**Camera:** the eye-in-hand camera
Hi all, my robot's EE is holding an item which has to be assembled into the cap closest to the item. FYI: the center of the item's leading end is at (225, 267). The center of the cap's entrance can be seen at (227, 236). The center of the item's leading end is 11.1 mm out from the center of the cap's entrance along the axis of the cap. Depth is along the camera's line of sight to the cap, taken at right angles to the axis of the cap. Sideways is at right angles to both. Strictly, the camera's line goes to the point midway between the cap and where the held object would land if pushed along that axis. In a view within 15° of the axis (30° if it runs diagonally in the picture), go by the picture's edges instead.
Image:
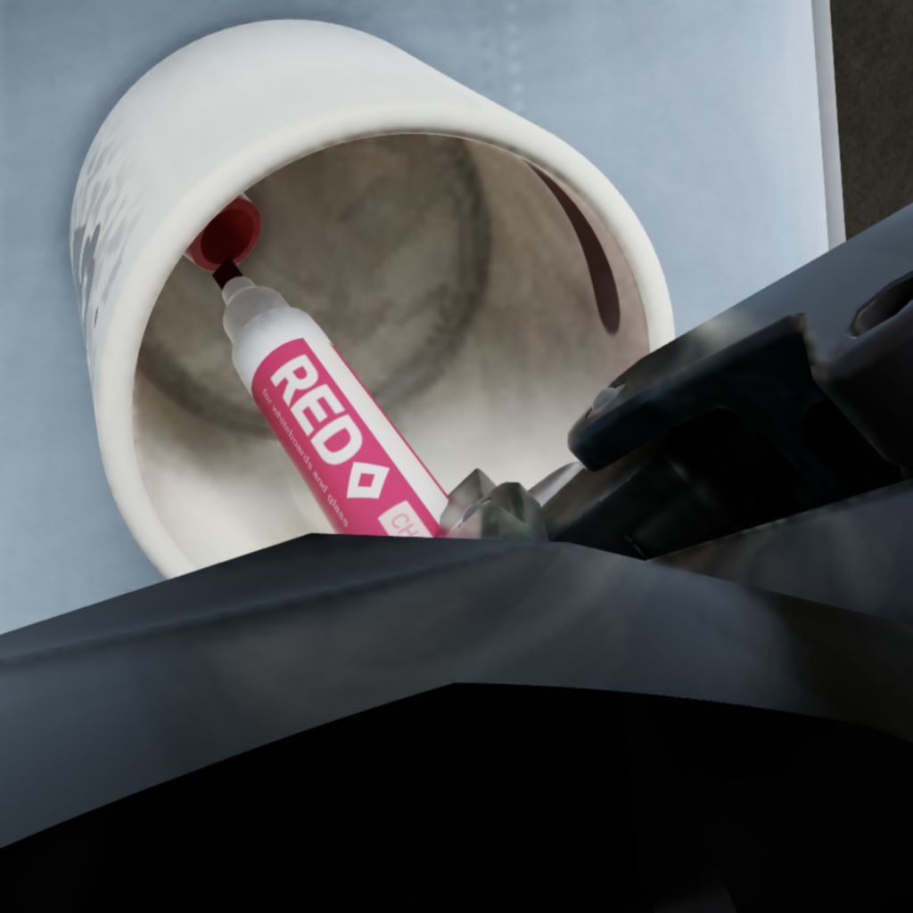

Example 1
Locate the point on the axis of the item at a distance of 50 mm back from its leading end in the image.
(340, 434)
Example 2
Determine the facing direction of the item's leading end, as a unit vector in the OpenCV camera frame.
[-0.49, -0.63, 0.60]
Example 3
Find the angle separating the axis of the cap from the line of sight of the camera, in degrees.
47°
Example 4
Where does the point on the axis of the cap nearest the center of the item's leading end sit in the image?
(260, 266)
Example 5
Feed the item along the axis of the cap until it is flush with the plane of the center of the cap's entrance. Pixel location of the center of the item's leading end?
(192, 236)
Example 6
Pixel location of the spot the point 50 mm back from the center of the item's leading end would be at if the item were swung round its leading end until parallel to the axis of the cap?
(398, 426)
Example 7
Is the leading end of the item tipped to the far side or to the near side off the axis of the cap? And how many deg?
far side, 11°
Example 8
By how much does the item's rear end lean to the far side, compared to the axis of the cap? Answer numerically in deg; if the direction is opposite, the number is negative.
-11
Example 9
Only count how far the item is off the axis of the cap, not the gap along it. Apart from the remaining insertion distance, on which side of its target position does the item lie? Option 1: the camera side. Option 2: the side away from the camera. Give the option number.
1
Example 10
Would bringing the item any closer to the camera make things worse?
Yes
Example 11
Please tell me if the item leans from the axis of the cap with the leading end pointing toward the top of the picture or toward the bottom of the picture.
up
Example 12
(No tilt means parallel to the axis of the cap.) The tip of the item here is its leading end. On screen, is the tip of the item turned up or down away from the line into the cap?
up
